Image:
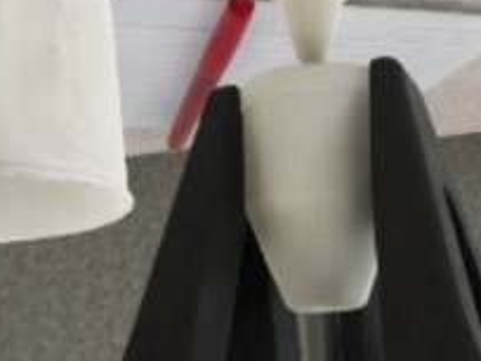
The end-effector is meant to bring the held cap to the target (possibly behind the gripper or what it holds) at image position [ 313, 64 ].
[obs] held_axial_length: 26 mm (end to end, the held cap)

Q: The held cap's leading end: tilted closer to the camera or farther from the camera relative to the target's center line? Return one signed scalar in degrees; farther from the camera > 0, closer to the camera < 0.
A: -1

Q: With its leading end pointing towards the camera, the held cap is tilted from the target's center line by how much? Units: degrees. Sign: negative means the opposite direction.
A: +1

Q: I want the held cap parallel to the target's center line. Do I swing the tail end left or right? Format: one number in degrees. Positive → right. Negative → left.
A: 0

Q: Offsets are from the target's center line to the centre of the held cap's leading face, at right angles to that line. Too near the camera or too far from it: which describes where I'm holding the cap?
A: Too near the camera.

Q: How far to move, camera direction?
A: 2 mm away from the camera.

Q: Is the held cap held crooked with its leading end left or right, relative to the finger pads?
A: Right
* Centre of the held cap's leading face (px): (315, 84)
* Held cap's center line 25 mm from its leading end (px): (326, 302)
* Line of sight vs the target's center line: 73°
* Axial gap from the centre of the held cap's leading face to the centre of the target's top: 3 mm
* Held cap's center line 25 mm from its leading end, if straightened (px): (328, 302)
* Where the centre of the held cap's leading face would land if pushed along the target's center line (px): (313, 60)
